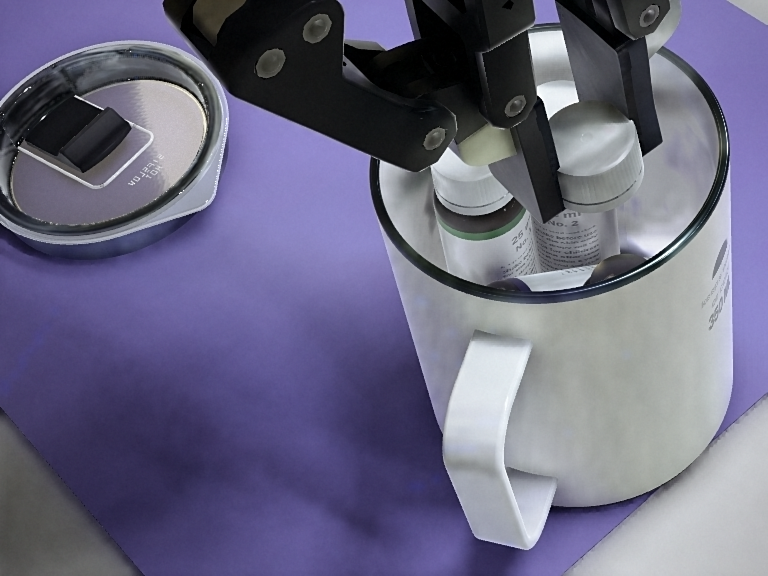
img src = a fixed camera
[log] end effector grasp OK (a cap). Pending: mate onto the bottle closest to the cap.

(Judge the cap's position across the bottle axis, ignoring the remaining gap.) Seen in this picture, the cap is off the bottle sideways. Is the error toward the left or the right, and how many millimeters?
Toward the left, 3.9 mm

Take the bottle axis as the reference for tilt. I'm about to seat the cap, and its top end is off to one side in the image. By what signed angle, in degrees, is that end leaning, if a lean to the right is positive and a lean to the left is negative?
-4°

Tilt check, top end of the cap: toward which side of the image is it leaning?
Left

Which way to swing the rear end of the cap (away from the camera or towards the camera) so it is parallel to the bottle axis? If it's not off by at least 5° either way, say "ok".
ok

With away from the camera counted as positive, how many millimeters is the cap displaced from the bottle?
5.9 mm

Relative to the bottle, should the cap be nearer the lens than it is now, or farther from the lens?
Nearer
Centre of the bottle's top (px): (624, 281)
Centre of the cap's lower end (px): (595, 174)
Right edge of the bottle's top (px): (658, 277)
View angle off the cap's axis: 38°
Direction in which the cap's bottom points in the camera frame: [0.24, 0.55, 0.80]
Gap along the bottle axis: 32.8 mm
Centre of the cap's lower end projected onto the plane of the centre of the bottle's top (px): (605, 262)
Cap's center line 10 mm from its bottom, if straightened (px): (591, 145)
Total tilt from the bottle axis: 4°
